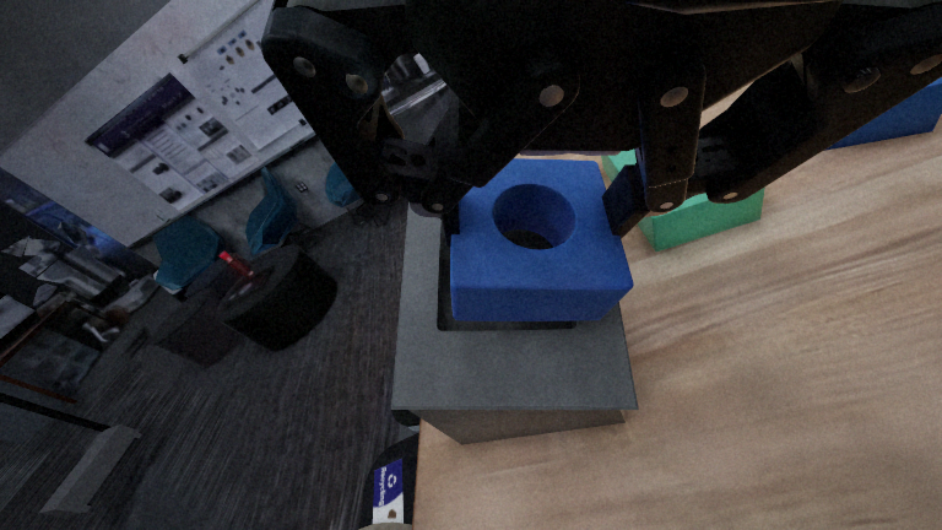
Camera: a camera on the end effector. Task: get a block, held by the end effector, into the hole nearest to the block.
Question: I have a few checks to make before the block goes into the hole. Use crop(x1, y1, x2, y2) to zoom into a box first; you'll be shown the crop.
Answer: crop(330, 110, 670, 450)
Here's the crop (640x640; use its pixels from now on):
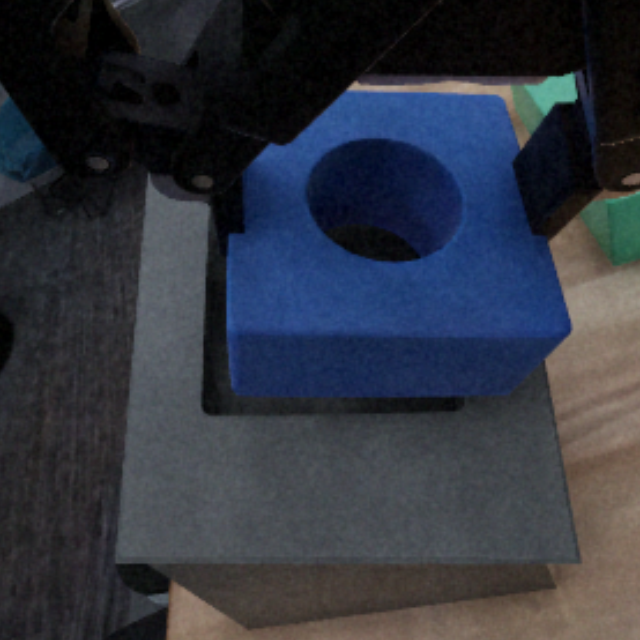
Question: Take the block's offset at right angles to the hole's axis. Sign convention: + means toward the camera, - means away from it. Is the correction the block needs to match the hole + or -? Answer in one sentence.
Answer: The correction is +.
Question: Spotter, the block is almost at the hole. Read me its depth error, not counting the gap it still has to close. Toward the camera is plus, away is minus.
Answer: -1.8 mm
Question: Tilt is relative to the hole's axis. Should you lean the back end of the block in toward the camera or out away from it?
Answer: toward
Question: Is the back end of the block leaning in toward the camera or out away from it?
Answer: away
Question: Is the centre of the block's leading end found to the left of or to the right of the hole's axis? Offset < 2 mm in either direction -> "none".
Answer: Right
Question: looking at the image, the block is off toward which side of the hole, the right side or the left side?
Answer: the right side
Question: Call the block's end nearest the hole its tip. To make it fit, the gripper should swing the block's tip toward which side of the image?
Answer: Right
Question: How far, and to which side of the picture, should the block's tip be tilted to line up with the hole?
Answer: 3° to the right
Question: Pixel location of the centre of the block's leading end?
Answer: (360, 277)
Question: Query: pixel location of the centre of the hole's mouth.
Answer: (326, 291)
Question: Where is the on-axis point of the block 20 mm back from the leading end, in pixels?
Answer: (371, 238)
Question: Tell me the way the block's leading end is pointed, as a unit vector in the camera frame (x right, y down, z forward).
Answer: [-0.01, 0.51, 0.86]
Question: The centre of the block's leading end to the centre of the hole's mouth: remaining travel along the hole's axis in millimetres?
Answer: 10.1 mm
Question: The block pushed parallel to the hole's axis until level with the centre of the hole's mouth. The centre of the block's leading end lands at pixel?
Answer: (358, 290)
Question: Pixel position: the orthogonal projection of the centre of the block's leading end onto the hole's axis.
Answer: (327, 279)
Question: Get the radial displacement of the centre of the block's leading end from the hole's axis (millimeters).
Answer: 10.1
